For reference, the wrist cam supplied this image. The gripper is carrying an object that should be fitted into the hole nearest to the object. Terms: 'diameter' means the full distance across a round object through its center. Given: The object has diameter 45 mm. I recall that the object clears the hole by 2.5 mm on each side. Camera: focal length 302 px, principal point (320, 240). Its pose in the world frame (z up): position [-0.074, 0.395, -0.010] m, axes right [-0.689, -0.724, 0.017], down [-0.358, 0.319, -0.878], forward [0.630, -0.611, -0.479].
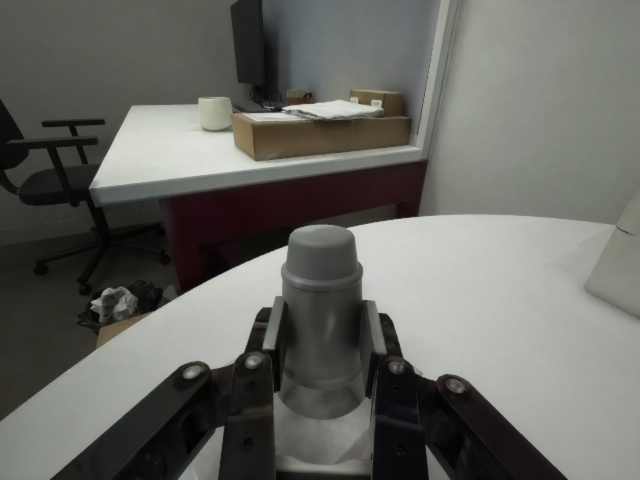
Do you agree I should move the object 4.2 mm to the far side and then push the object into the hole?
Not yet. That move goes the wrong way. Tilt the object's rear end 9 degrees to the near side, pivoting on its leading end. Shift the object 4.2 mm to the near side. Then guide it straight in.

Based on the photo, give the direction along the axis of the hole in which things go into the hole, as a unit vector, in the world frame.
[0.00, 0.00, -1.00]

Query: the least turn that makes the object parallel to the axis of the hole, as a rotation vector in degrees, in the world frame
[-6, -7, 0]

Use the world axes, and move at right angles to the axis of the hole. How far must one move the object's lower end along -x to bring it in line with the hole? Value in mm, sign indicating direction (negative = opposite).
3.0

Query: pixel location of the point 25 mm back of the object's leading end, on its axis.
(322, 315)

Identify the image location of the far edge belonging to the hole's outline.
(322, 334)

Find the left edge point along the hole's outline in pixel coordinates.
(273, 369)

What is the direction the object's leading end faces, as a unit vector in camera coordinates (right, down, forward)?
[-0.01, 0.94, 0.33]

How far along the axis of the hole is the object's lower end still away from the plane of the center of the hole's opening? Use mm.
5.5 mm

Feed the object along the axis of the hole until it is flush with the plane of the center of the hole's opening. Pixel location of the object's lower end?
(321, 364)
